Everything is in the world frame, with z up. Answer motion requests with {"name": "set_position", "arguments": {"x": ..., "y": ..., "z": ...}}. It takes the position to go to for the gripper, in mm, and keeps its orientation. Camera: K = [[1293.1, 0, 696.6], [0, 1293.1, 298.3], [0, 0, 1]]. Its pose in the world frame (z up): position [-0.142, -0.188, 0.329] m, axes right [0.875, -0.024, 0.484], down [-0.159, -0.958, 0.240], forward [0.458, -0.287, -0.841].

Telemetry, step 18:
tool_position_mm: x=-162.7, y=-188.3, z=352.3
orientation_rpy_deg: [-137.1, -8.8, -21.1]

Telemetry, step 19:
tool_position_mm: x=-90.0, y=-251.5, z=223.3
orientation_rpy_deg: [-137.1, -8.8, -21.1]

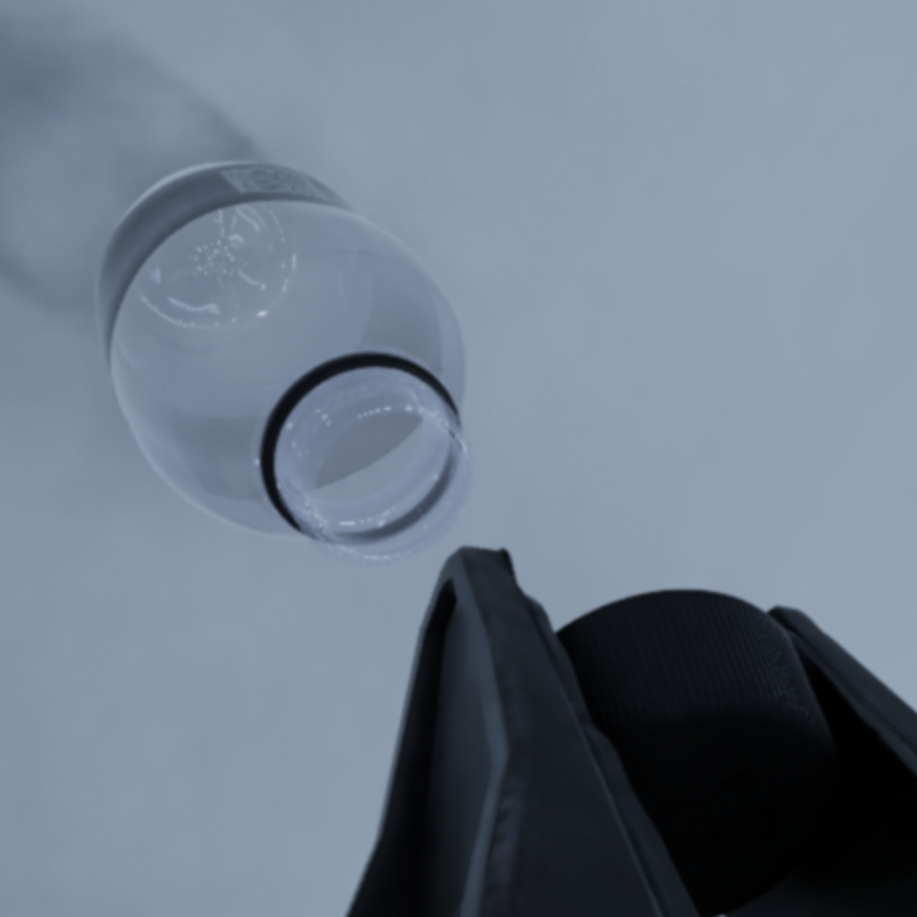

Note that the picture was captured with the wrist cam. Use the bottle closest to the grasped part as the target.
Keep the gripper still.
{"name": "set_position", "arguments": {"x": -90.0, "y": -251.5, "z": 223.3}}
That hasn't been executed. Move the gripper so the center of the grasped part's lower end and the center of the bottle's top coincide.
{"name": "set_position", "arguments": {"x": -94.3, "y": -256.3, "z": 149.2}}
